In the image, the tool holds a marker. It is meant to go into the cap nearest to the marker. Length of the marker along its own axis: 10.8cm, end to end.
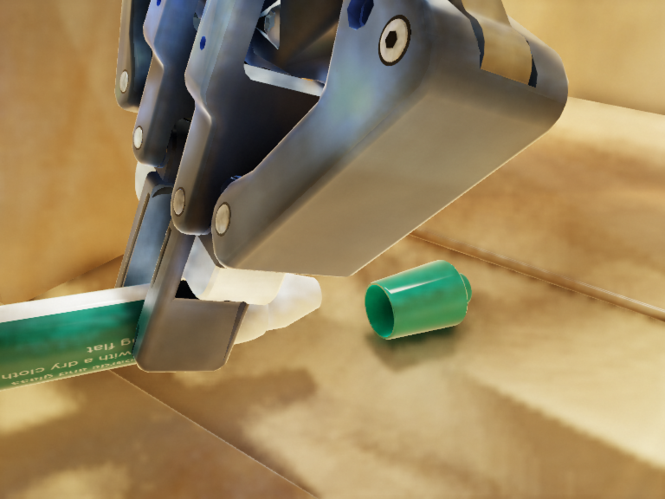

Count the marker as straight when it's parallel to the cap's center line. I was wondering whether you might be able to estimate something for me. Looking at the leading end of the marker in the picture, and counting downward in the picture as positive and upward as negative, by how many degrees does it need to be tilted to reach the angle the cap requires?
-4°
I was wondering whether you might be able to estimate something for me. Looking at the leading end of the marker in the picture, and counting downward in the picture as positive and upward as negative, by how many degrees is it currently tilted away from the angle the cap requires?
+4°
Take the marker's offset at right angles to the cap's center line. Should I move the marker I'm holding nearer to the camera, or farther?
I should move it farther.
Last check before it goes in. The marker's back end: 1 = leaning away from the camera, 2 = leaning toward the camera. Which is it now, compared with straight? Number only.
2
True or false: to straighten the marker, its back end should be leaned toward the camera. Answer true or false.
false
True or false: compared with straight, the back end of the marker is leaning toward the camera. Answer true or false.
true
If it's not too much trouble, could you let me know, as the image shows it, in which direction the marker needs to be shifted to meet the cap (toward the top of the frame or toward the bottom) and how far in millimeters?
Toward the bottom of the frame, 9 mm
